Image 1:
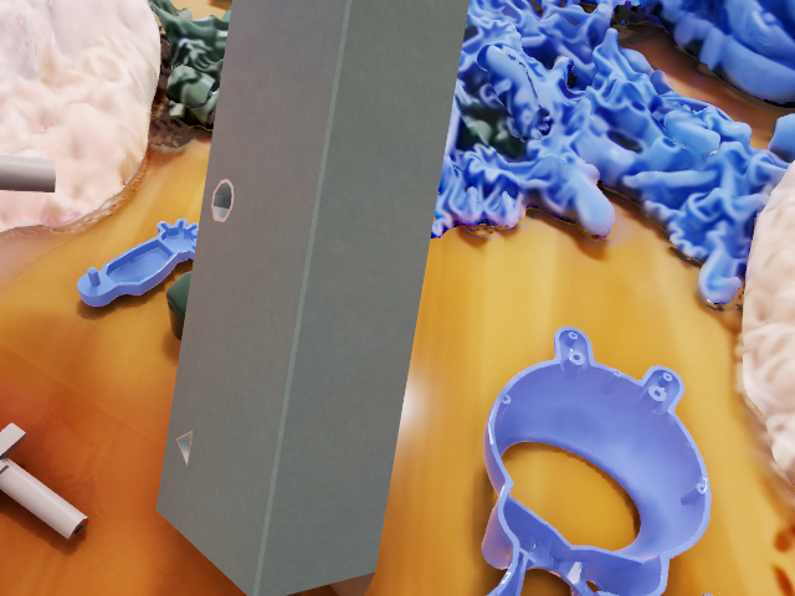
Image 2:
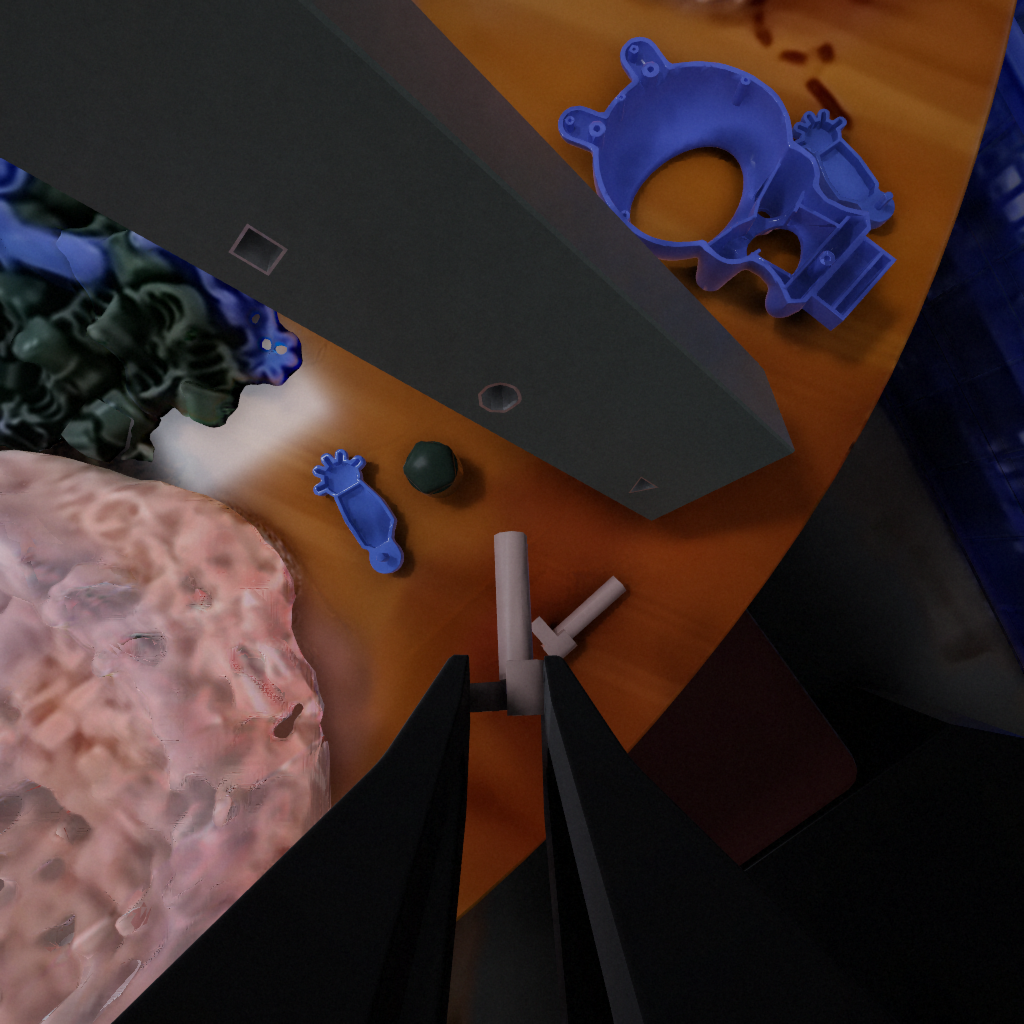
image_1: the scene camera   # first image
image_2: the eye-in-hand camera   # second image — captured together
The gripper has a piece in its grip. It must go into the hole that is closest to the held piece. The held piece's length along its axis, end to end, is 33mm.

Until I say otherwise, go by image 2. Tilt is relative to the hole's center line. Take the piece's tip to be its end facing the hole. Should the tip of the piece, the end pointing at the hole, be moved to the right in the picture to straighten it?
No
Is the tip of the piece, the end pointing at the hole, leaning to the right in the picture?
Yes
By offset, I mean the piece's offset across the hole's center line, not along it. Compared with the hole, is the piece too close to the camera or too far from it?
Too far
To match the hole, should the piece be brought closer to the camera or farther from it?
Closer
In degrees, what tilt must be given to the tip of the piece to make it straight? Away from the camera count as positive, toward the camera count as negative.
+12°
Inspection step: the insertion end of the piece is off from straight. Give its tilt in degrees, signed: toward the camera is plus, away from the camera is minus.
12°
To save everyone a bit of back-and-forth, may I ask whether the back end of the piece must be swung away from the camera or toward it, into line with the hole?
Toward
